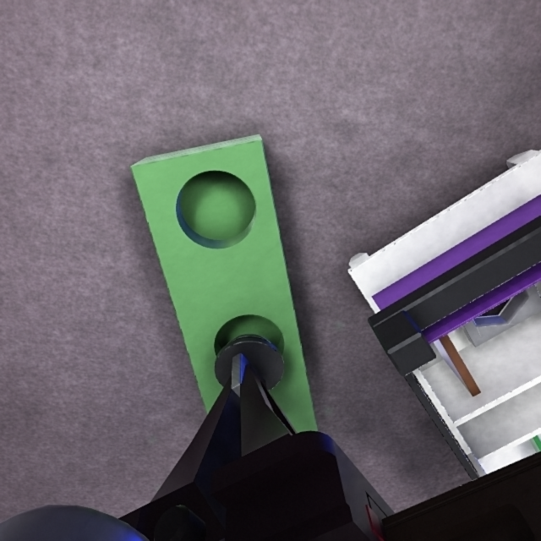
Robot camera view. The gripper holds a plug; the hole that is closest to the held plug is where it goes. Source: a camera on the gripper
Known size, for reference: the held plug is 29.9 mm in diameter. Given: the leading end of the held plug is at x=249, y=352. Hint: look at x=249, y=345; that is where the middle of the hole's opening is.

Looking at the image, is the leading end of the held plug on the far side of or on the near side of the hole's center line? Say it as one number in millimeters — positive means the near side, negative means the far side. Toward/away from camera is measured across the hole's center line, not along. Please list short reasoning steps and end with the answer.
Leading end at x=249, y=352, hole at x=249, y=345
Gap along the axis ≈ 1.2 mm
Pushed straight in, it lands at x=249, y=350
Its miss has a component of 4.8 px to the far side
Scale that way ≈ 1.89 px/mm
Offset = 4.8 / 1.89 = 2.5 mm
Answer: -2.5
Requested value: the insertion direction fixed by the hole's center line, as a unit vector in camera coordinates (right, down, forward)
[-0.06, -0.37, 0.93]
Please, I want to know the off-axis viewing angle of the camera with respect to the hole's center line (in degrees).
31 degrees
